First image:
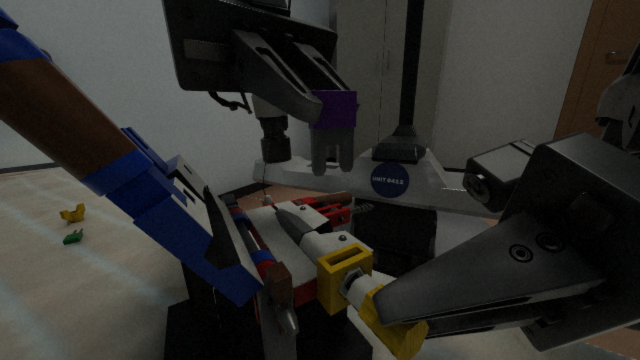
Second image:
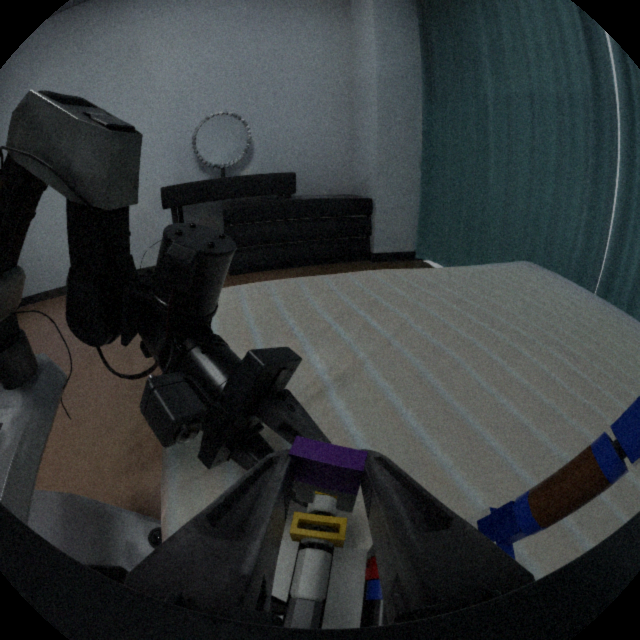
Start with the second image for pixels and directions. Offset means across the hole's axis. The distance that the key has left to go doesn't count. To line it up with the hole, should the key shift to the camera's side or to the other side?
the other side
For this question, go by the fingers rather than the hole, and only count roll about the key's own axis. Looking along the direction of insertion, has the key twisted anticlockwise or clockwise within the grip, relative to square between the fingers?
clockwise
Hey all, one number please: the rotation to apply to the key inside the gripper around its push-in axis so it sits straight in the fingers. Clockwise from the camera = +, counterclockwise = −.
-15°
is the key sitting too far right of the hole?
yes
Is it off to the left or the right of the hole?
right
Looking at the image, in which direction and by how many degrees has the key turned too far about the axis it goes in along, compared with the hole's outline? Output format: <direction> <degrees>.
clockwise 8
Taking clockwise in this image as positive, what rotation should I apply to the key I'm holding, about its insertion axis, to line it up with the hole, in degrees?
-8°
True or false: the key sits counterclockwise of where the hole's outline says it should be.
False.
